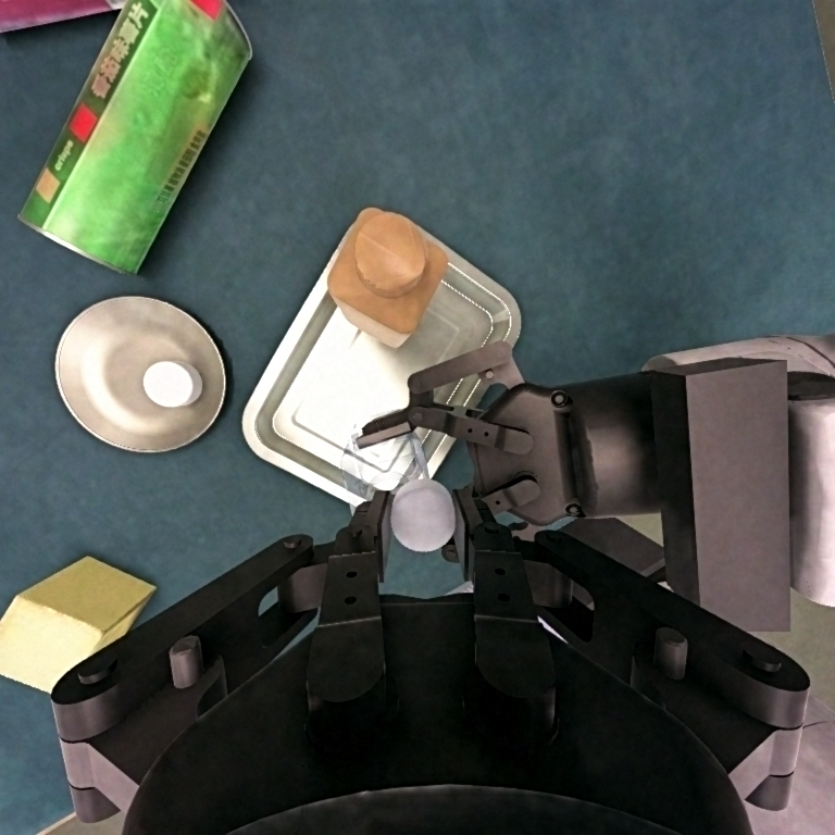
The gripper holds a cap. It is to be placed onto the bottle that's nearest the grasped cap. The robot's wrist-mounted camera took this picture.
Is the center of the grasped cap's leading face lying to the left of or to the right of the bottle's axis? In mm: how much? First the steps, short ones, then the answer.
Leading end at [422, 508], bottle at [389, 490]
Gap along the axis ≈ 23.1 mm
Pushed straight on, it lands at [417, 490]
Its miss has a component of 27.1 px right
Scale that way ≈ 1.85 px/mm
Offset = 27.1 / 1.85 = 14.6 mm
=> Right, 14.6 mm

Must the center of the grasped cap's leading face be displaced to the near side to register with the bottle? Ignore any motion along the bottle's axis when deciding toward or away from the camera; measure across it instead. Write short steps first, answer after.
Leading end at [422, 508], bottle at [389, 490]
Gap along the axis ≈ 23.1 mm
Pushed straight on, it lands at [417, 490]
Its miss has a component of 6.6 px to the far side
Scale that way ≈ 1.75 px/mm
Offset = 6.6 / 1.75 = 3.8 mm
=> Yes
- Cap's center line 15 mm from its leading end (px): [423, 520]
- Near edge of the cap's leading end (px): [416, 478]
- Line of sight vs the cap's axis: 20°
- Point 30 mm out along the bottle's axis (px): [391, 514]
